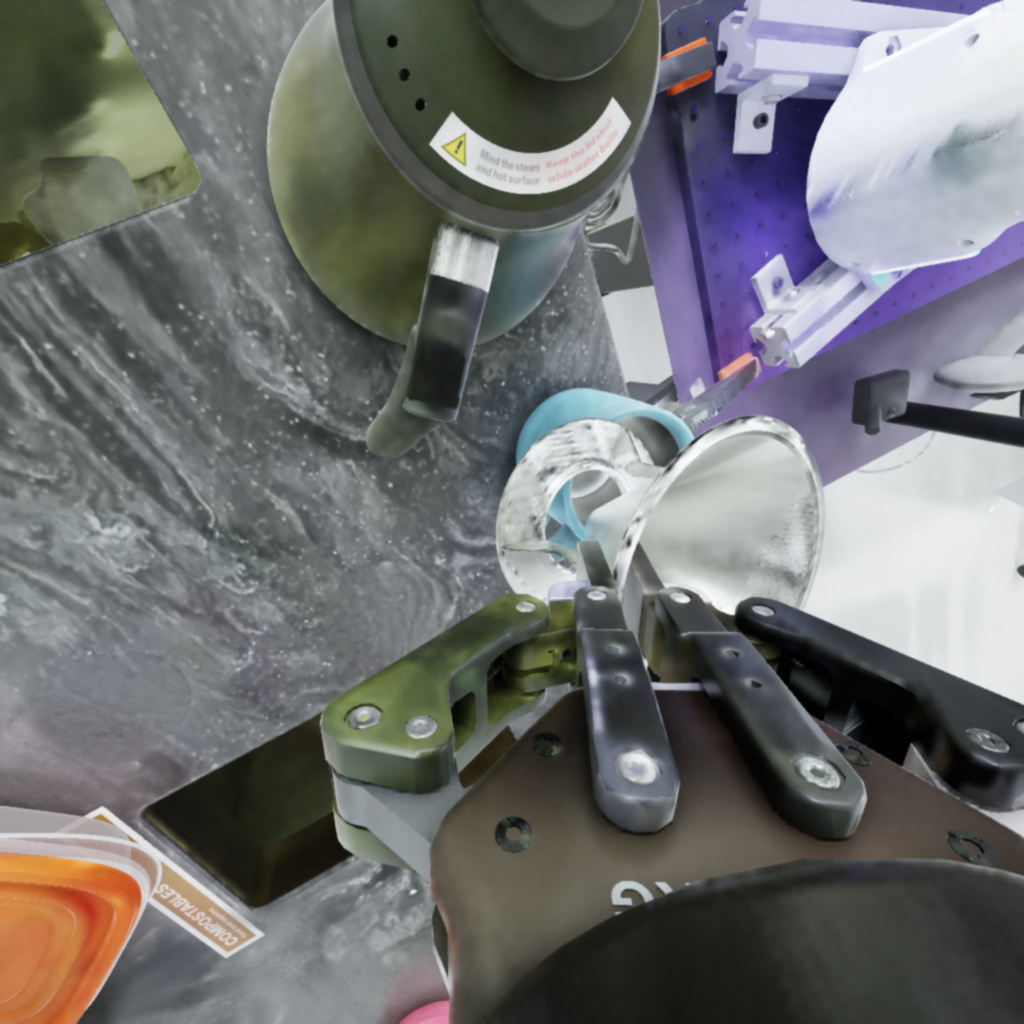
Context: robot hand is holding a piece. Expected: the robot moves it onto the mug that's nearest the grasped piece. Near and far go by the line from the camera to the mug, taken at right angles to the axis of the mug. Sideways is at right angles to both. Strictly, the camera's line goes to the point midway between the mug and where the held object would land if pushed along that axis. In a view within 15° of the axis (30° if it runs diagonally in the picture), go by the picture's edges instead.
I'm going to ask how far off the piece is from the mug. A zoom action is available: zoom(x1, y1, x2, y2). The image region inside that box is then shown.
zoom(370, 310, 870, 810)
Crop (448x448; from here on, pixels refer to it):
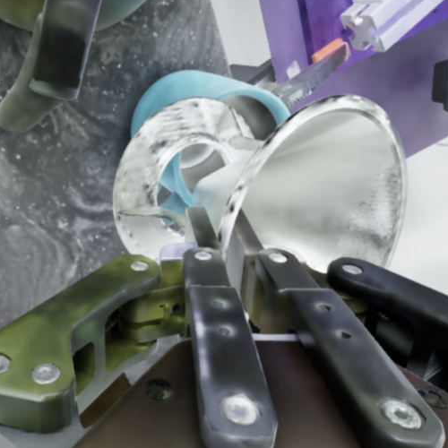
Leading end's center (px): (192, 187)
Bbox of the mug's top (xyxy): [174, 86, 296, 219]
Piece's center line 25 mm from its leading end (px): (223, 200)
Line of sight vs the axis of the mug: 35°
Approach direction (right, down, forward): [-0.30, -0.32, 0.90]
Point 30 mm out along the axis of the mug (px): (267, 171)
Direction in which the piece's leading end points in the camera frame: [-0.50, -0.23, 0.84]
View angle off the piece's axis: 41°
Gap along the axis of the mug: 16.2 mm
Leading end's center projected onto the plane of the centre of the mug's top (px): (179, 178)
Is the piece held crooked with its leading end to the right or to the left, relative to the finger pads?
Left
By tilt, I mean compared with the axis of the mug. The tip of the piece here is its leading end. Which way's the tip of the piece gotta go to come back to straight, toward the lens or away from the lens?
Away
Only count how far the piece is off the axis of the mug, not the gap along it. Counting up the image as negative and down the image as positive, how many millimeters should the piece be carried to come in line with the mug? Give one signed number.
-28.8 mm
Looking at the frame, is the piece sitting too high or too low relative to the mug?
Too low
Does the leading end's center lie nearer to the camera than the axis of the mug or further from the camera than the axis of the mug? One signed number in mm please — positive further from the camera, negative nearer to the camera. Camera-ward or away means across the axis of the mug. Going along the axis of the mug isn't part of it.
-24.9
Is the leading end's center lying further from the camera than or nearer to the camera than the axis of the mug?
Nearer
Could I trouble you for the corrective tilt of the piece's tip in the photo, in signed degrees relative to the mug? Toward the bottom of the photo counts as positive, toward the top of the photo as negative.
-10°
